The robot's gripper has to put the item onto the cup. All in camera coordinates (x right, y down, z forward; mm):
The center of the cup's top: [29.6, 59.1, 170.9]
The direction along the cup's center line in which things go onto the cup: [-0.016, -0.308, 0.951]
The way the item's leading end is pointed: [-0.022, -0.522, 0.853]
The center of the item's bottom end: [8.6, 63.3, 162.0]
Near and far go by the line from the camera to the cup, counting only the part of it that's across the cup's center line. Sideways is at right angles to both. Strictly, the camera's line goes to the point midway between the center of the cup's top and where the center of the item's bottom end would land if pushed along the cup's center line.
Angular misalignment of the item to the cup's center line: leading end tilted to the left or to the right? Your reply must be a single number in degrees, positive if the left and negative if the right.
-2
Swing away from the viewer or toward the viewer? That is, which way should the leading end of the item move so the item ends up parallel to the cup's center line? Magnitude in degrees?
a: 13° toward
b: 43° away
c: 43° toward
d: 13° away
d
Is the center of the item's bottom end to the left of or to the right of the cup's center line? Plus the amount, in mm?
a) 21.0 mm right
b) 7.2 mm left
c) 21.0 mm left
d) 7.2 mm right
c
